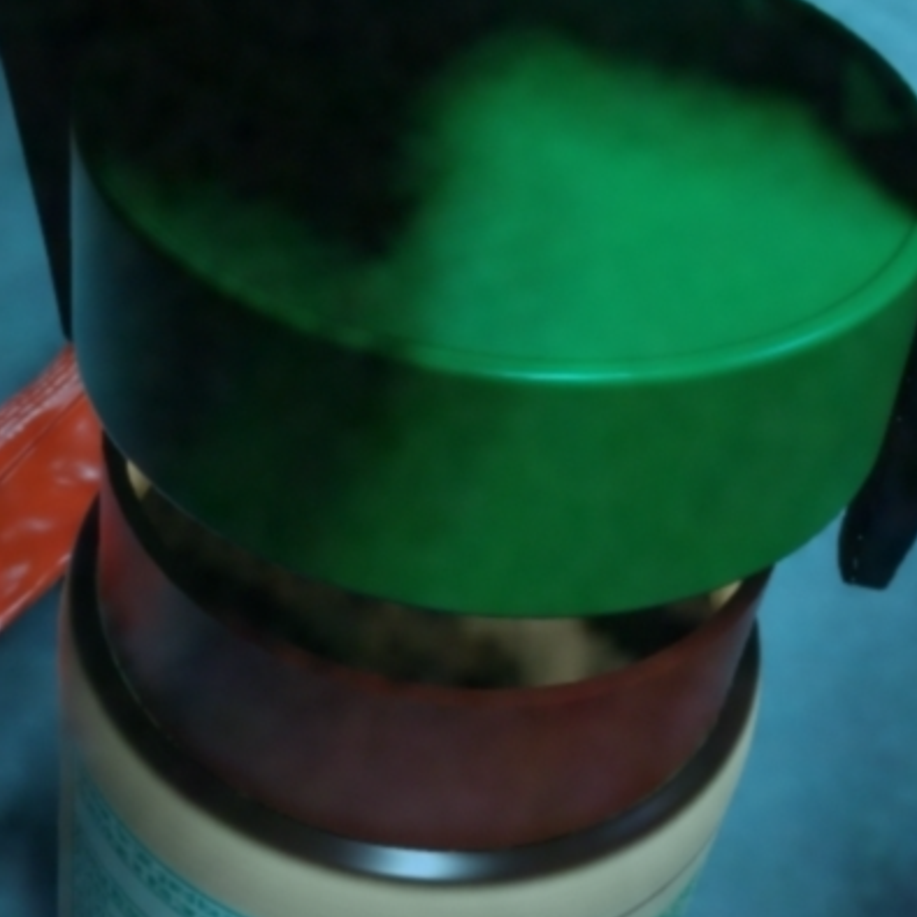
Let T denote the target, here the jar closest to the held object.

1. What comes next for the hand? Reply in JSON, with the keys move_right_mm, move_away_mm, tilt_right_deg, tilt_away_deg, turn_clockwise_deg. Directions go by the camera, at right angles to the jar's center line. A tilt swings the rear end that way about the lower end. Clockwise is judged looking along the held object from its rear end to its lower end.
{"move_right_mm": -1.0, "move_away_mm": -0.2, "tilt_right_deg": 2, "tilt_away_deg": -2, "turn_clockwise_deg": 0}
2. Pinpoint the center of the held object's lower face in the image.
(481, 322)
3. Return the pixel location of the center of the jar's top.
(449, 429)
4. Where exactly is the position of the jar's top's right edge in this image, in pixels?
(793, 496)
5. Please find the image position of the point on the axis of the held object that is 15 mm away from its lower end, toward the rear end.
(503, 167)
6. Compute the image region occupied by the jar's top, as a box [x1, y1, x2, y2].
[103, 219, 787, 705]
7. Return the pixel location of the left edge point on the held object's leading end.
(88, 260)
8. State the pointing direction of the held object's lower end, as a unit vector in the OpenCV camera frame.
[-0.07, 0.77, 0.63]
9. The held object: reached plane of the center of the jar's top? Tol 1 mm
no
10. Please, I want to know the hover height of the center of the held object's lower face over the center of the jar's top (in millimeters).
12.3
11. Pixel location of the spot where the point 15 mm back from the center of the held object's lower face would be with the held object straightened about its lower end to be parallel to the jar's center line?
(510, 172)
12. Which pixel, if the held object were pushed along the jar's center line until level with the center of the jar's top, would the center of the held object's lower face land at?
(460, 430)
